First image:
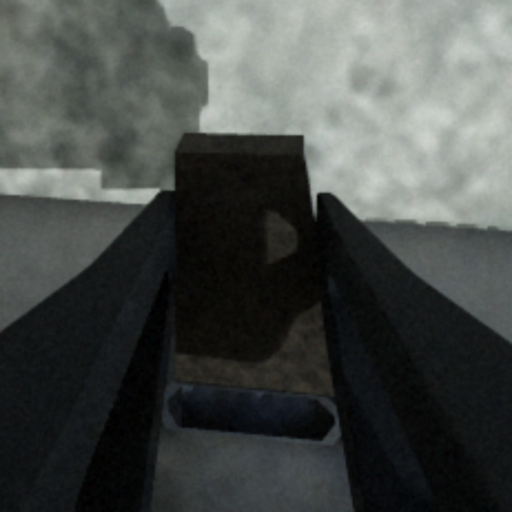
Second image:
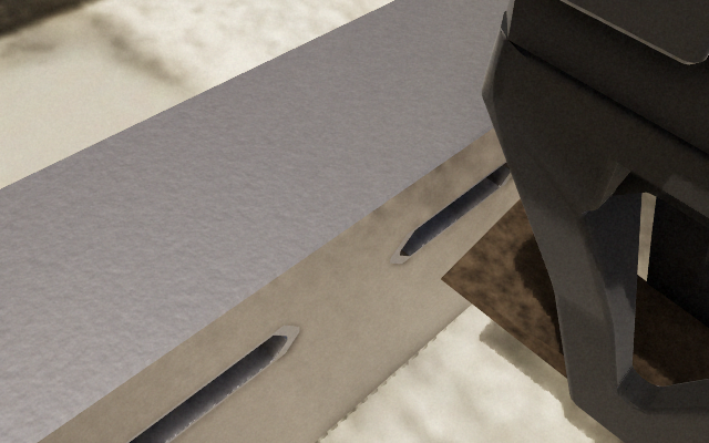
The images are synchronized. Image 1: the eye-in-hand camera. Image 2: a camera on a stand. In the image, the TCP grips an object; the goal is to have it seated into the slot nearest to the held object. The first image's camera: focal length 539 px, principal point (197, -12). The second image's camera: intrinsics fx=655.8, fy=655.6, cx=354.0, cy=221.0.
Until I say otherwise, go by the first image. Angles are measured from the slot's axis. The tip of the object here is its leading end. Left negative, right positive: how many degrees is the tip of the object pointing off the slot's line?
6°

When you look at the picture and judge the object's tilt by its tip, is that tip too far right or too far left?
The tip is too far right.

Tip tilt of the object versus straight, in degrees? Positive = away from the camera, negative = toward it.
-9°

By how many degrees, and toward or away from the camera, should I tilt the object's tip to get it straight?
9 degrees, away from the camera.

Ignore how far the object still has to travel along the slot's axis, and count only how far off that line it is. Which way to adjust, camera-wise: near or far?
Near.

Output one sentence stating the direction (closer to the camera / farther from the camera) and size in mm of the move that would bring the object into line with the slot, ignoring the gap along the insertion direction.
Move it 1 mm closer to the camera.

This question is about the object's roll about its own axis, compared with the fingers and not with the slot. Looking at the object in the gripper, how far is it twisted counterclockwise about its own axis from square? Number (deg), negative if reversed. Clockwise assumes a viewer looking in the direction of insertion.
-6
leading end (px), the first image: (254, 386)
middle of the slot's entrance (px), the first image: (250, 412)
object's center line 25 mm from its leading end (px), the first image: (249, 284)
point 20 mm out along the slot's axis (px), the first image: (255, 349)
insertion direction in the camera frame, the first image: [-0.02, 0.93, 0.36]
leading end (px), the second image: (486, 231)
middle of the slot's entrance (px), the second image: (459, 207)
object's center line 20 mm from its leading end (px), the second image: (566, 295)
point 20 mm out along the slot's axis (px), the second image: (537, 265)
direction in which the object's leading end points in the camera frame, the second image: [-0.74, -0.62, 0.26]
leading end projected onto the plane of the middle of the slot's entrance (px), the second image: (458, 210)
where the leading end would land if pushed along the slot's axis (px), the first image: (252, 409)
